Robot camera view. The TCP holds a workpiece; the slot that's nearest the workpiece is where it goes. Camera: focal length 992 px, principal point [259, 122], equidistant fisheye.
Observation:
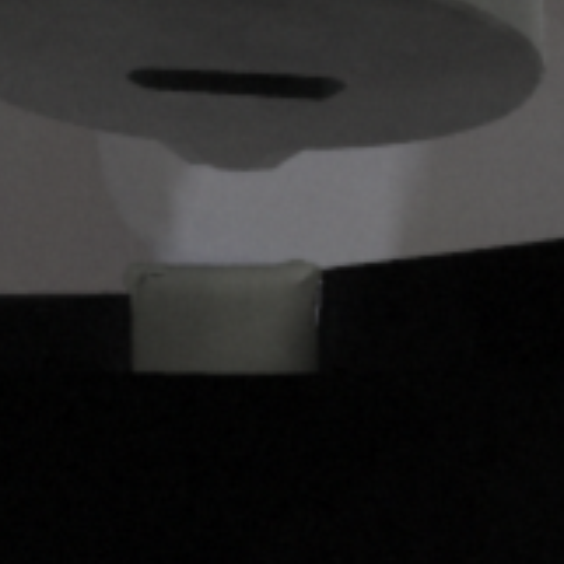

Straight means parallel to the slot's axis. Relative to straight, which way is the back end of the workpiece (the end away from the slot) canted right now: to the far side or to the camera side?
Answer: Far side
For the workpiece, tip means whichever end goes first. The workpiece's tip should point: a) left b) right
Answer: b
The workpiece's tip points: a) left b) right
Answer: a
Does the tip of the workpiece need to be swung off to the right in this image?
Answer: Yes.
